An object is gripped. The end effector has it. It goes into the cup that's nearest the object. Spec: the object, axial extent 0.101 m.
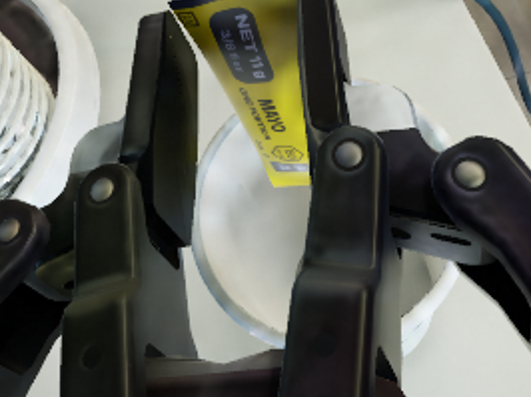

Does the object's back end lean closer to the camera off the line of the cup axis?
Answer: No

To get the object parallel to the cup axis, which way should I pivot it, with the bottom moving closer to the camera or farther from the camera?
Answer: Farther

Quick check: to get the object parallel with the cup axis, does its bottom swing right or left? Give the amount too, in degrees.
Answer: Left, 1°

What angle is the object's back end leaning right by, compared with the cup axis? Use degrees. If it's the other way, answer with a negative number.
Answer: -1

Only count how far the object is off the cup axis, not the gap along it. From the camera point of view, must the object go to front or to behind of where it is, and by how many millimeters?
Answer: To front, 4.2 mm

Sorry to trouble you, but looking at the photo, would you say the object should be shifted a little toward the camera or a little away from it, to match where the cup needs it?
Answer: toward

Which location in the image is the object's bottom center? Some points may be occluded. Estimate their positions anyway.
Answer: [318, 184]

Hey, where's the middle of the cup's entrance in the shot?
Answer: [322, 197]

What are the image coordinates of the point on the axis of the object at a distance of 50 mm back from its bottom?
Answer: [281, 103]

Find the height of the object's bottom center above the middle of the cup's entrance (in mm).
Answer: 0.8 mm

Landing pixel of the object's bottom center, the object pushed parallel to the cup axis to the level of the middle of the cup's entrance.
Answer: [319, 185]

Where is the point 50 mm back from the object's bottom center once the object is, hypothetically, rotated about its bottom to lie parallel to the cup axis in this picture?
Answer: [287, 111]

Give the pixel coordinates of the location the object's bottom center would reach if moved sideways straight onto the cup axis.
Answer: [322, 196]
